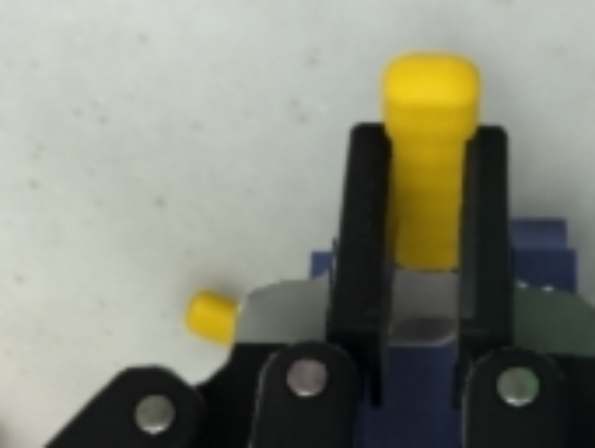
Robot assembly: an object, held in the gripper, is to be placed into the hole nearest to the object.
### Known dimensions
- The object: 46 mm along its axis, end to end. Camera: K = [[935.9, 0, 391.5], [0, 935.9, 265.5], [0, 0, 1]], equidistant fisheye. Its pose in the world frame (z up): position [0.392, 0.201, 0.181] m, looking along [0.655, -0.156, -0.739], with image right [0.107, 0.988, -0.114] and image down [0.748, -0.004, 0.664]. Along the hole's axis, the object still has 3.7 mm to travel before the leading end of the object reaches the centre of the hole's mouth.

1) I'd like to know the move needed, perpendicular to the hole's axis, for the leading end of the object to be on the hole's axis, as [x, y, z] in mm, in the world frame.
[4.0, -2.8, 7.3]
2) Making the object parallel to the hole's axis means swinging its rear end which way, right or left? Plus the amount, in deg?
left, 11°
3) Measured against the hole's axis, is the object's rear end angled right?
yes
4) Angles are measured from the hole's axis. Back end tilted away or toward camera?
away
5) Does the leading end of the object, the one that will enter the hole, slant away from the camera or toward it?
toward
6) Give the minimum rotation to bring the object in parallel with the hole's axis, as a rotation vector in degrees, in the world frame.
[3, 13, 6]
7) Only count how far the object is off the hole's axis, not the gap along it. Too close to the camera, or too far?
Too far.
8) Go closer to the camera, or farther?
Closer.
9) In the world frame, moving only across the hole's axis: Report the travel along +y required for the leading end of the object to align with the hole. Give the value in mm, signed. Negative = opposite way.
-2.8
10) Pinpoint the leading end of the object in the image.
(428, 254)
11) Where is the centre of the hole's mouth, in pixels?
(413, 306)
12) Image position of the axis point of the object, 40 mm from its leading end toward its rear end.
(432, 95)
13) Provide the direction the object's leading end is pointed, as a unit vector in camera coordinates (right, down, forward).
[0.02, 0.55, 0.84]
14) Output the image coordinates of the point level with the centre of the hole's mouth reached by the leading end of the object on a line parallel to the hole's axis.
(430, 262)
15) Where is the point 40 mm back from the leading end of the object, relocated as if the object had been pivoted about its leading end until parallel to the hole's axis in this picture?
(395, 150)
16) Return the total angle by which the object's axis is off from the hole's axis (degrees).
15°
